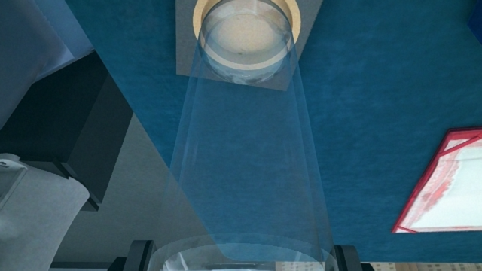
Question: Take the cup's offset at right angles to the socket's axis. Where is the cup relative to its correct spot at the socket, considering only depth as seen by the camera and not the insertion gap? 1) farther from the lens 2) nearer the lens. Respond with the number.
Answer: 1
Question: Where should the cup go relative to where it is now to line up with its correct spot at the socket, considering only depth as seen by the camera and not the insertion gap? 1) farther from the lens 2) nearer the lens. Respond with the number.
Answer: 2
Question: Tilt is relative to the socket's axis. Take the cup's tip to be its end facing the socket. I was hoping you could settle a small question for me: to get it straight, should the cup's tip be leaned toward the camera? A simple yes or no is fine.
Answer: Yes
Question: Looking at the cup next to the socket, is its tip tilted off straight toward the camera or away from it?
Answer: Its tip is tilted off away from the camera.
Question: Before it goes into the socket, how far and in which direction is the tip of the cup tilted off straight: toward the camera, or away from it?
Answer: 5° away from the camera
